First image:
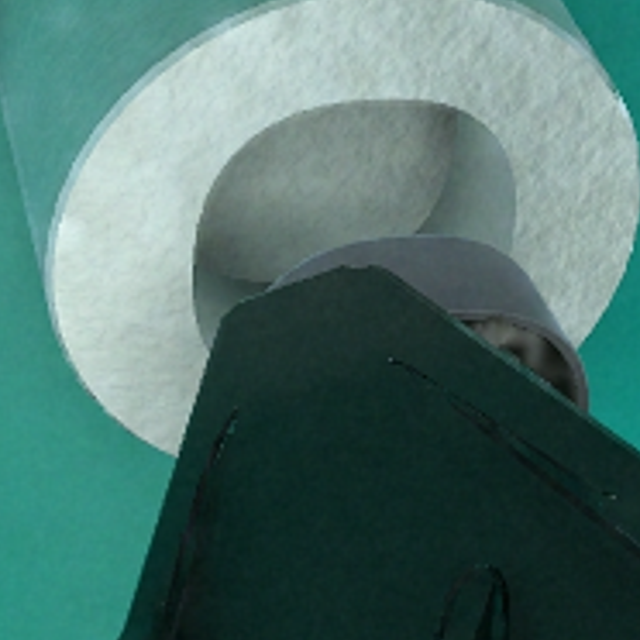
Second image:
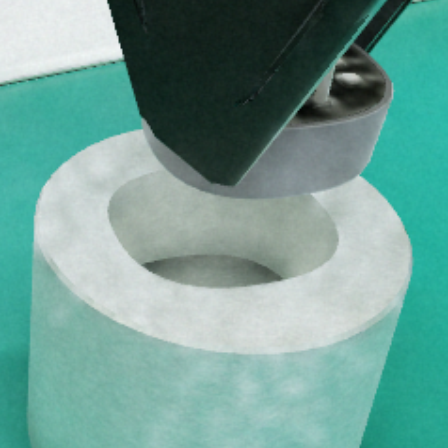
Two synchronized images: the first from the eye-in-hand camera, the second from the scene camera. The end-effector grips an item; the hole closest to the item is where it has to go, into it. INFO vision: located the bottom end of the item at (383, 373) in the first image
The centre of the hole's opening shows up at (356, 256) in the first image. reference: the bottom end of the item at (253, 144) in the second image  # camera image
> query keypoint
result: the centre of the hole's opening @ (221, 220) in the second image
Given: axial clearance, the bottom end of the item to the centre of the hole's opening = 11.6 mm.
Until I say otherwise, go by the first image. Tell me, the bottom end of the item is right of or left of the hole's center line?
Left
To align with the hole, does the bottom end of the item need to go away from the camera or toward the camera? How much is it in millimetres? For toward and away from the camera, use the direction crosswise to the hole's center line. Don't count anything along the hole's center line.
2 mm toward
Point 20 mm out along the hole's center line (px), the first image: (427, 424)
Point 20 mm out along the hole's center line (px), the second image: (244, 82)
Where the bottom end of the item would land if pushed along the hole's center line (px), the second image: (239, 222)
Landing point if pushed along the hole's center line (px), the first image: (344, 278)
